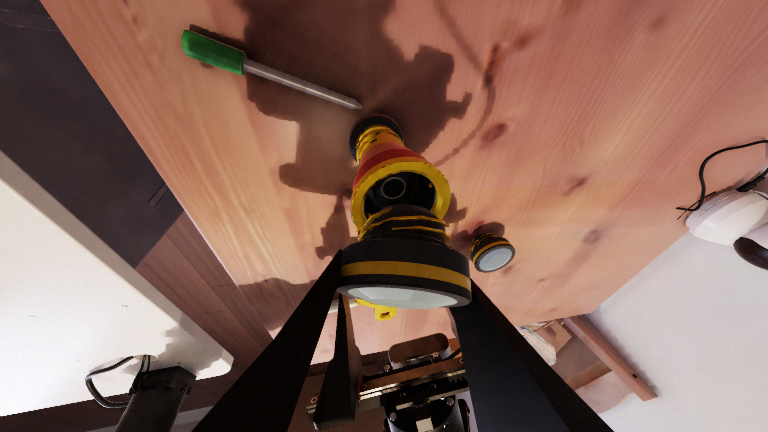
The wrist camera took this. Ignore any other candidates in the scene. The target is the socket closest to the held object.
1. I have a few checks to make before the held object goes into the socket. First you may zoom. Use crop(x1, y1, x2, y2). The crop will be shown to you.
crop(300, 120, 530, 350)
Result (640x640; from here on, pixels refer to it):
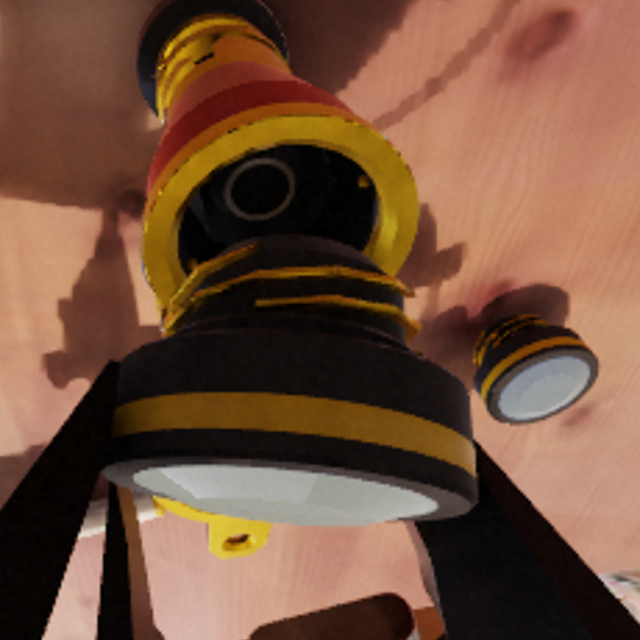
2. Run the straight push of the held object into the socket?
No. Swing the held object's rear end 22 deg right and 18 deg closer to the camera, pivoting on its leading end. Move the held object 6.0 mm farther from the camera. Then slide it straight in.
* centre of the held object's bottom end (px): (294, 275)
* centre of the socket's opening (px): (284, 245)
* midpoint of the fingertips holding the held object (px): (288, 403)
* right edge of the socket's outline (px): (393, 203)
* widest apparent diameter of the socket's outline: 230 px
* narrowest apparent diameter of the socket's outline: 177 px
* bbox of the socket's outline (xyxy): [170, 143, 394, 326]
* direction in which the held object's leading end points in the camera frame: [0.10, -0.88, 0.46]
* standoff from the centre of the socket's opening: 15.4 mm
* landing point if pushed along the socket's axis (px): (274, 223)
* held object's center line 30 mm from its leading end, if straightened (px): (351, 421)
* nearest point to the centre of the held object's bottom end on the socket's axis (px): (305, 298)
